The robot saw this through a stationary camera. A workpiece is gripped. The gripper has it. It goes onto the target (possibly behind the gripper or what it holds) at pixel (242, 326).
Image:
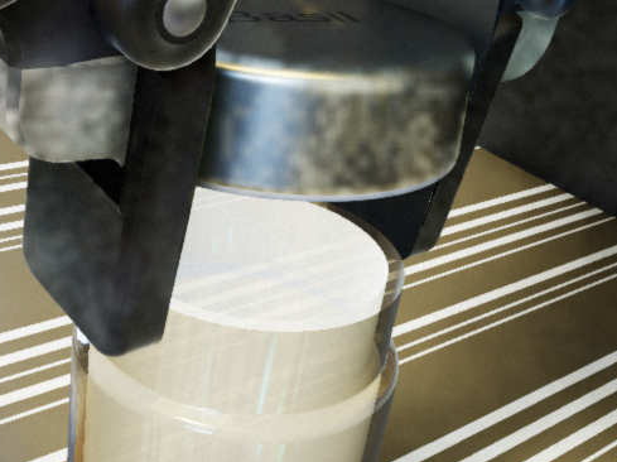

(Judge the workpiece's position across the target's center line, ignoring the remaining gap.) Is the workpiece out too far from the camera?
Yes

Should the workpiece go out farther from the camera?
No
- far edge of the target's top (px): (253, 252)
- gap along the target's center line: 27 mm

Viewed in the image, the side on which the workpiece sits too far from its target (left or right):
Right

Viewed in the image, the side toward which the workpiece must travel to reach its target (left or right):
Left
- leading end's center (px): (278, 132)
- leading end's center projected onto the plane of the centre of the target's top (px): (250, 319)
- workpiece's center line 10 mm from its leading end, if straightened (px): (290, 52)

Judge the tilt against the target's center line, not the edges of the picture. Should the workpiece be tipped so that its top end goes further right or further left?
right
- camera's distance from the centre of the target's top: 13.8 cm

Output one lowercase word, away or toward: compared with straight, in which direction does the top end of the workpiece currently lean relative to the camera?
away
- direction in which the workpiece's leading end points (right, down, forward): [-0.12, 0.86, 0.49]
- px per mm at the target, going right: 7.5
